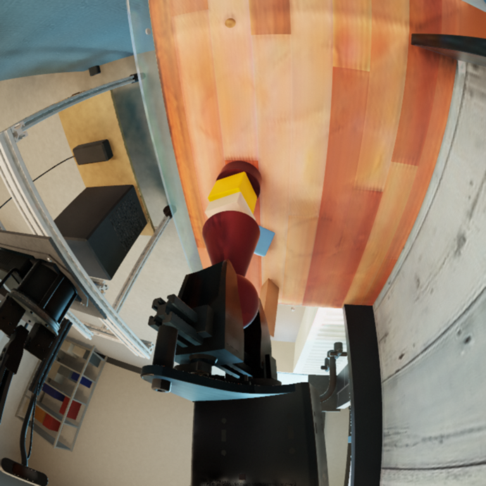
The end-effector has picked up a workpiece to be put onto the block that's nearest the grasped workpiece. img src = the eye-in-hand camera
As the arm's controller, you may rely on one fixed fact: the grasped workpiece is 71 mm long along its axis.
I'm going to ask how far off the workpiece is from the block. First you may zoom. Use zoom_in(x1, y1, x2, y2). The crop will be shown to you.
zoom_in(170, 170, 280, 280)
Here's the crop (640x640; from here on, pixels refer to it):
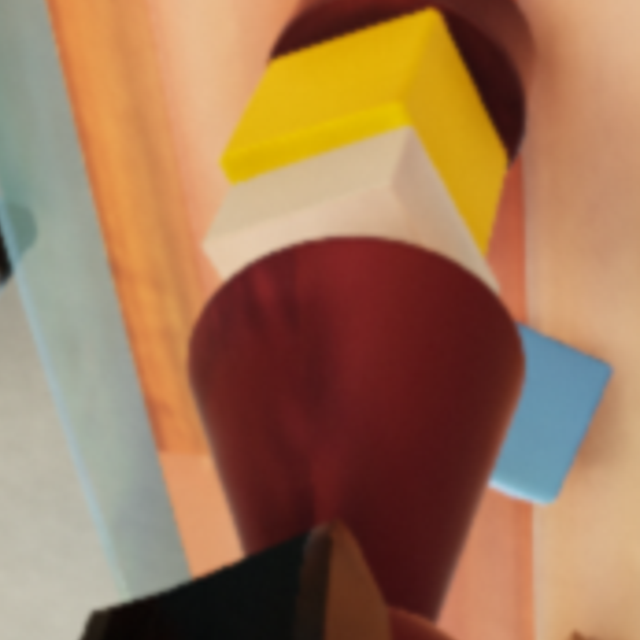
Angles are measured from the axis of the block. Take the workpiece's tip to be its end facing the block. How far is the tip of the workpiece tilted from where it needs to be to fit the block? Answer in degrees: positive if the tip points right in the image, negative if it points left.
-11°
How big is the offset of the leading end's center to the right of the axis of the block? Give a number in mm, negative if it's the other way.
4
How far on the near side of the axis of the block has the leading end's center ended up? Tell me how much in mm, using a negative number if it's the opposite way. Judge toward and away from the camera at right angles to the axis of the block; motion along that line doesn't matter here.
7
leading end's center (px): [355, 365]
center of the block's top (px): [343, 299]
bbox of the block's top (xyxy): [196, 181, 488, 402]
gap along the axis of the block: 18 mm
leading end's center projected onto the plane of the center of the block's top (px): [386, 270]
